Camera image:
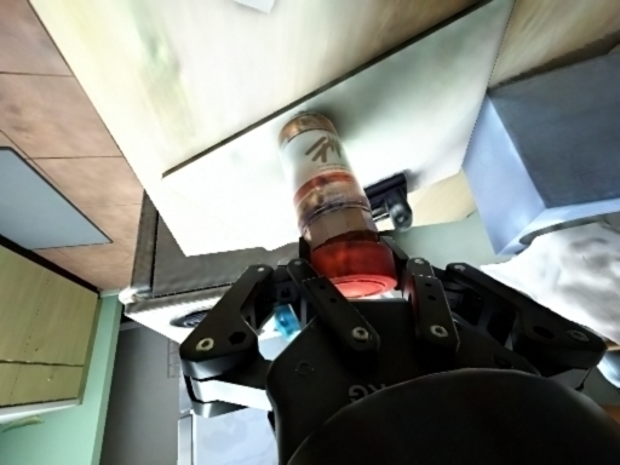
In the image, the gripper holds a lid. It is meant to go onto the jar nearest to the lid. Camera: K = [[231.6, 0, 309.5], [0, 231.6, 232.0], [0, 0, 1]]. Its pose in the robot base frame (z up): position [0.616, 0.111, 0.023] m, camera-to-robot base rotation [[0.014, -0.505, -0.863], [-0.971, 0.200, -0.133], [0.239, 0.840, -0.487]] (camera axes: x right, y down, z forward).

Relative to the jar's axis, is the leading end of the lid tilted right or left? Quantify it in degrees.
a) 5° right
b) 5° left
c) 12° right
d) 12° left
c
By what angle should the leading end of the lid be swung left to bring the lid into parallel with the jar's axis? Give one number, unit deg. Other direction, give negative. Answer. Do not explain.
12
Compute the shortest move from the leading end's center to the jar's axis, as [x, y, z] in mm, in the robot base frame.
[1.3, 0.1, 0.0]
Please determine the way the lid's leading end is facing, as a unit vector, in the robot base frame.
[0.02, -0.21, -0.98]
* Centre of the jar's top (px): (345, 249)
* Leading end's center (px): (348, 259)
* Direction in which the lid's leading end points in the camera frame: [-0.03, -0.87, 0.48]
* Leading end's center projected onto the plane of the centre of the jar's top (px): (345, 250)
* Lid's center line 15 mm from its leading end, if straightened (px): (356, 280)
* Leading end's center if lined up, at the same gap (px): (348, 258)
